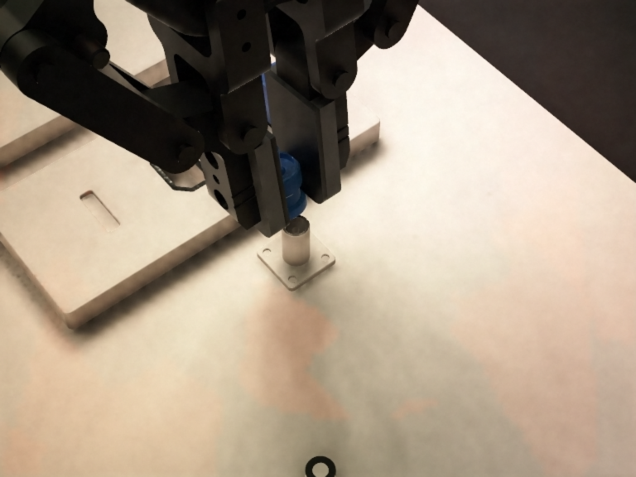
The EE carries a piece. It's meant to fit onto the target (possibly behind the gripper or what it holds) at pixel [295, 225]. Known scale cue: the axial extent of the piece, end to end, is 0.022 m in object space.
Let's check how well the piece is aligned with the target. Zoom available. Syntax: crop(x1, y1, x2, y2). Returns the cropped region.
crop(240, 160, 340, 260)
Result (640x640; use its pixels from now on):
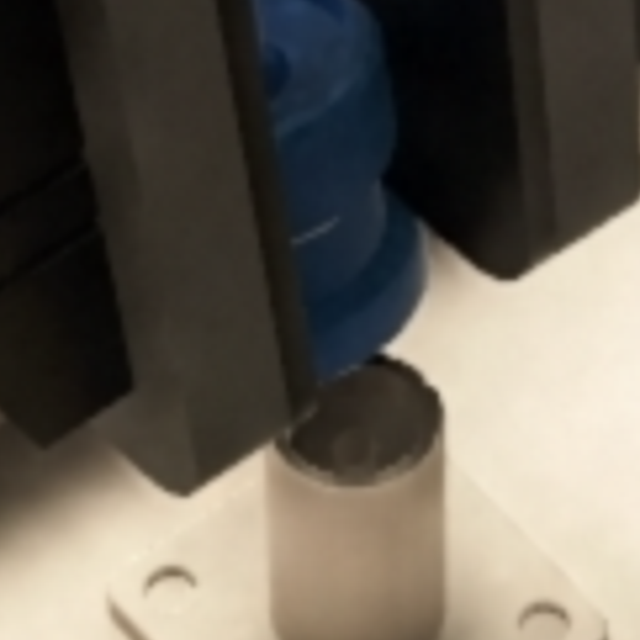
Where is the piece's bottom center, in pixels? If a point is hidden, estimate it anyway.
(274, 291)
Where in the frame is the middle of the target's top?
(354, 418)
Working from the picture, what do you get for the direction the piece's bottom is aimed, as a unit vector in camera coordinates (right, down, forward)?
[0.12, 0.68, 0.73]
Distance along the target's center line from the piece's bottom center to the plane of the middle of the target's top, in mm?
2 mm
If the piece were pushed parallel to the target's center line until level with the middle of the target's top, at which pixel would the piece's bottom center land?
(275, 314)
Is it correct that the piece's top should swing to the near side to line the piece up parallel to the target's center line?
Yes
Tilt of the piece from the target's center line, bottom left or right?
Right
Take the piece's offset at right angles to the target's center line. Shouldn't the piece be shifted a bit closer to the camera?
Yes
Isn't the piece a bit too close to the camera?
No
